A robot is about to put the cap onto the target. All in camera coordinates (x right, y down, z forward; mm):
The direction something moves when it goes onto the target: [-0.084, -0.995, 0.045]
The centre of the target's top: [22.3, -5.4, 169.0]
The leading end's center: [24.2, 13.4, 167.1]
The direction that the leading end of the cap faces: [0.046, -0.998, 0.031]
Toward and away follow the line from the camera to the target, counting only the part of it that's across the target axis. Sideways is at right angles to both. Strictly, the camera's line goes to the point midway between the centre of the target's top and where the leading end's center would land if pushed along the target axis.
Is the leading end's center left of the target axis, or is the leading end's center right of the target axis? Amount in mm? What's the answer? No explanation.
0.5 mm right
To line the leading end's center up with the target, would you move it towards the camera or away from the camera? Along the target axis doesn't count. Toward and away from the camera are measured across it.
Away
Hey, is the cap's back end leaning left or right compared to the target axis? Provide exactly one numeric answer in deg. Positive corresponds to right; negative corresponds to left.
-7
